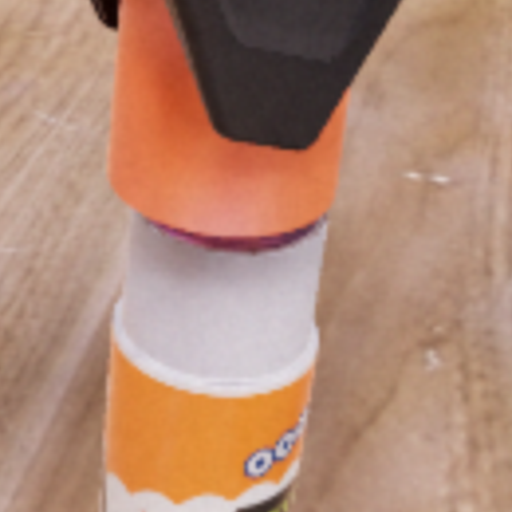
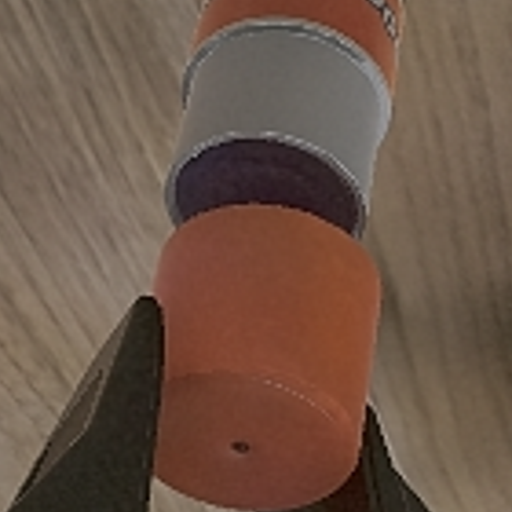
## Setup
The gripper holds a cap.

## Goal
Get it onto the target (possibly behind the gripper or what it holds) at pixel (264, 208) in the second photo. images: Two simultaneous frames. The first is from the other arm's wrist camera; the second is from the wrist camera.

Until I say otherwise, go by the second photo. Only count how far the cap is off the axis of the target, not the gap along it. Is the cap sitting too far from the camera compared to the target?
Yes

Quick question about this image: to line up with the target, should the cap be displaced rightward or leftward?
It should be displaced leftward.

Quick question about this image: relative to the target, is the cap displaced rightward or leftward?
It's displaced rightward.
